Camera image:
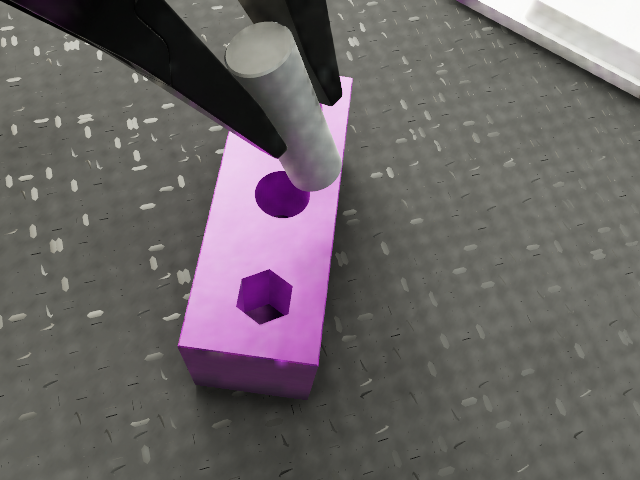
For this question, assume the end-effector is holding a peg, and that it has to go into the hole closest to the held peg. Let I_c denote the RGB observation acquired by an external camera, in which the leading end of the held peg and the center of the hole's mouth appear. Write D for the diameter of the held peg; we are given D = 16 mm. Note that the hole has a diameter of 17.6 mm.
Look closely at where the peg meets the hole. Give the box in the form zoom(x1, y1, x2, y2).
zoom(190, 30, 460, 300)
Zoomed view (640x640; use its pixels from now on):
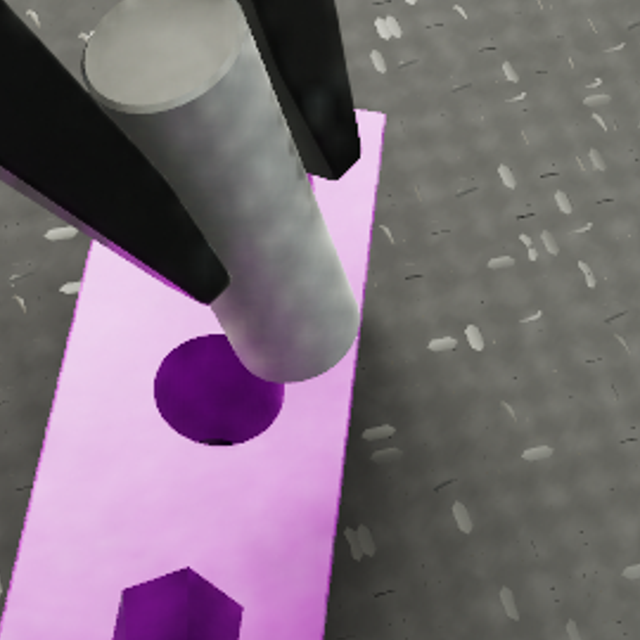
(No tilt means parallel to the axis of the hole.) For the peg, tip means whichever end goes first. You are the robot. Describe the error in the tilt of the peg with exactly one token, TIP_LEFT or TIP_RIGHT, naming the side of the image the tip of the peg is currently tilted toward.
TIP_RIGHT
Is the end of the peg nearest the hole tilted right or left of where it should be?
right
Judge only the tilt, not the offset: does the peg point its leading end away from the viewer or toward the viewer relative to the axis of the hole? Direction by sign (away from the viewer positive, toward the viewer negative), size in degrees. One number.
+1
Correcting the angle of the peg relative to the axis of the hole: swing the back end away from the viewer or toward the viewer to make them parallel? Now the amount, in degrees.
1° away
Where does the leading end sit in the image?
(297, 329)
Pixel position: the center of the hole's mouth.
(219, 389)
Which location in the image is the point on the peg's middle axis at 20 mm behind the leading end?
(250, 231)
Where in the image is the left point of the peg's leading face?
(234, 334)
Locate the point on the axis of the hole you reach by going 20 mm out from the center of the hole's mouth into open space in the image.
(223, 303)
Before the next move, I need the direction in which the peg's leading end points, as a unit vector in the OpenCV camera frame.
[0.25, 0.43, 0.87]
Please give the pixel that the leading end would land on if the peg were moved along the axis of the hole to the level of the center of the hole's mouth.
(287, 402)
